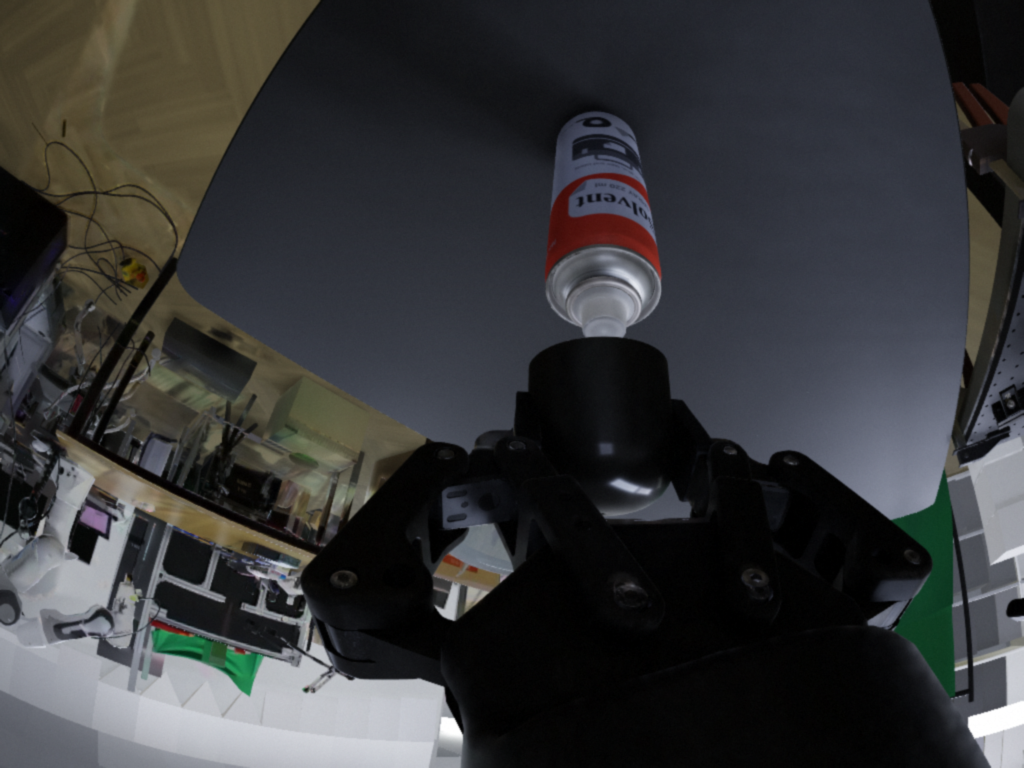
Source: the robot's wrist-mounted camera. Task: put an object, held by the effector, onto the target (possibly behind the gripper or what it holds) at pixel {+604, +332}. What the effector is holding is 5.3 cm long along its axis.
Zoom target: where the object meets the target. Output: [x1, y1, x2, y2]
[440, 300, 720, 580]
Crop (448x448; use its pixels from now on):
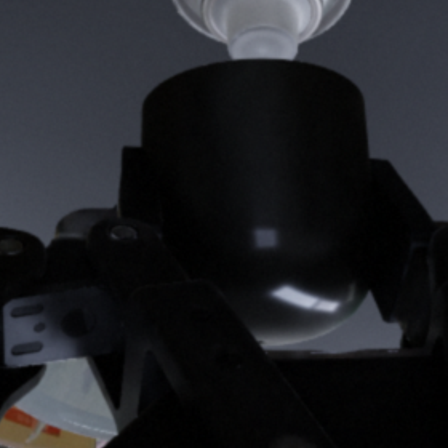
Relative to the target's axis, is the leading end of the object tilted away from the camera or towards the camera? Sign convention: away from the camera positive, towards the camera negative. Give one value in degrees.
-11
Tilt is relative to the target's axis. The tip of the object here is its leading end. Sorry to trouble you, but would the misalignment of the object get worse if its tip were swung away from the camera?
No
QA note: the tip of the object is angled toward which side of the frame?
Left
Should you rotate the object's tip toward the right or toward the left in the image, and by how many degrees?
Toward the right, 2°
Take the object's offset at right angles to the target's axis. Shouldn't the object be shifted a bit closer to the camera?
No
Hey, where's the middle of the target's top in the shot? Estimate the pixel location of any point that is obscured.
(262, 51)
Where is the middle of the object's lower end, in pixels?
(253, 112)
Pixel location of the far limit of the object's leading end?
(252, 154)
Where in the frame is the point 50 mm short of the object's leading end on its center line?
(258, 327)
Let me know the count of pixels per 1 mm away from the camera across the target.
2.6
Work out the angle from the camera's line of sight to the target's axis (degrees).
49°
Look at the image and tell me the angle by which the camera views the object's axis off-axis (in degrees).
65°
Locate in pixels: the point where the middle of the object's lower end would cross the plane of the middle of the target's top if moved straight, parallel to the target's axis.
(253, 47)
